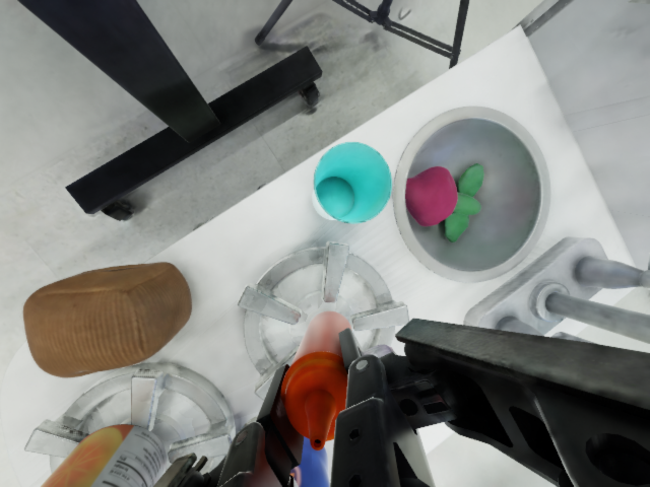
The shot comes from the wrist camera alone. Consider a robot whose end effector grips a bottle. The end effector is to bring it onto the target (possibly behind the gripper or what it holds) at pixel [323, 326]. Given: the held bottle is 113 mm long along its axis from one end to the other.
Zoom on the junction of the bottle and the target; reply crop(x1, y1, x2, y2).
crop(240, 247, 480, 487)
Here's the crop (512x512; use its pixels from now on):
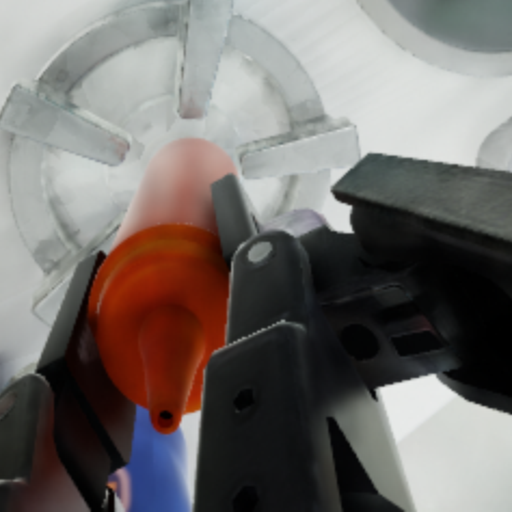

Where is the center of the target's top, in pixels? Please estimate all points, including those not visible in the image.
(177, 169)

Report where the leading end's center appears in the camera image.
(191, 186)

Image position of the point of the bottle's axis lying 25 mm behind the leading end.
(188, 209)

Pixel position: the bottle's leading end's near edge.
(176, 138)

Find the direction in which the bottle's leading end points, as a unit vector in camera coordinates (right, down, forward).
[0.05, 0.08, 1.00]

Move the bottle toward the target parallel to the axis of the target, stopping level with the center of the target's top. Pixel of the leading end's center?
(185, 169)

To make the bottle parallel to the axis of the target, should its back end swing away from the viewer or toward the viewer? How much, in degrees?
11° away

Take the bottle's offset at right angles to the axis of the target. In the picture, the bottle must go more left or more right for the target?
More left

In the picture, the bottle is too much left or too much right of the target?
Too much right

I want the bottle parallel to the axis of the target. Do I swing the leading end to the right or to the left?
left

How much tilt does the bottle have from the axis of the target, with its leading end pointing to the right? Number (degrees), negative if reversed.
8
